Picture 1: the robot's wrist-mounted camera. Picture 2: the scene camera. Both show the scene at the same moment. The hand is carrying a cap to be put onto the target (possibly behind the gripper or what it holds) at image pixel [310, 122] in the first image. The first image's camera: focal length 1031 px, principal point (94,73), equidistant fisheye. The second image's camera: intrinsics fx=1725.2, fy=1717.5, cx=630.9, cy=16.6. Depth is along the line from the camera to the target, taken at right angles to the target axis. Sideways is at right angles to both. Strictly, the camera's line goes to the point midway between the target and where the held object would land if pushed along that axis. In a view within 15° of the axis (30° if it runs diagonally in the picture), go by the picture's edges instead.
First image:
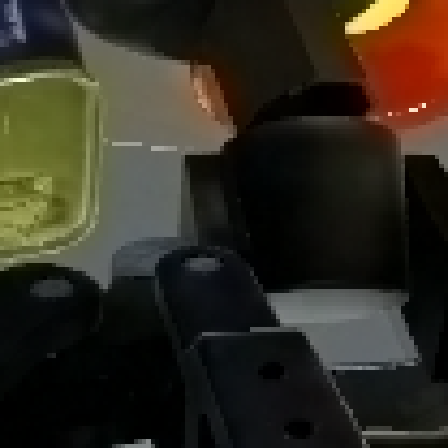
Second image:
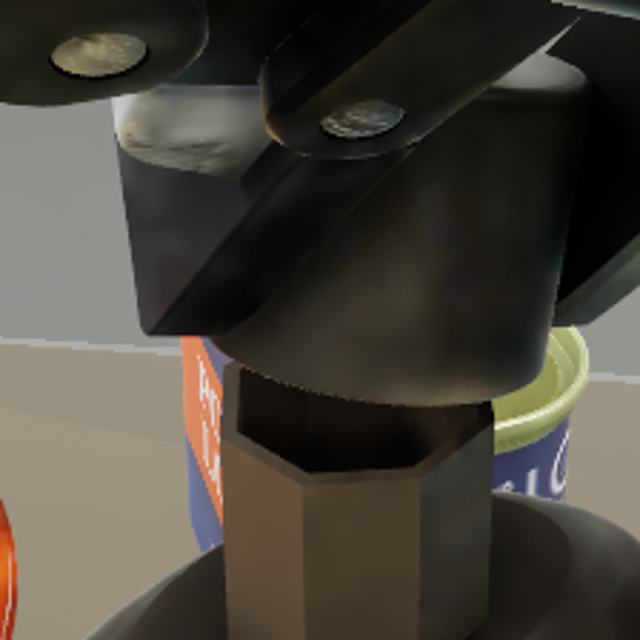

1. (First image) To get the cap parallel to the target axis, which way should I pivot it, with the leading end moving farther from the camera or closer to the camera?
farther
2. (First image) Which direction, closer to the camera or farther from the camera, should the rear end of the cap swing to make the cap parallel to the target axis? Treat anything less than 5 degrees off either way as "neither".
closer
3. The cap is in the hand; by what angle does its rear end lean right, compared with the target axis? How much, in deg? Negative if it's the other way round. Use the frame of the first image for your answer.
-18
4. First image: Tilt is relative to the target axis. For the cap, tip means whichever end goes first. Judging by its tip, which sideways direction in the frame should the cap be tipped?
Left
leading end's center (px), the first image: (310,148)
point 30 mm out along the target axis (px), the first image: (373,279)
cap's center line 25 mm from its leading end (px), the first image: (316,298)
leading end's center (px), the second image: (375,341)
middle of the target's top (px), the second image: (356,392)
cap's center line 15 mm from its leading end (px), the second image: (402,177)
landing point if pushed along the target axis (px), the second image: (375,386)
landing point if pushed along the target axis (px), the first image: (300,124)
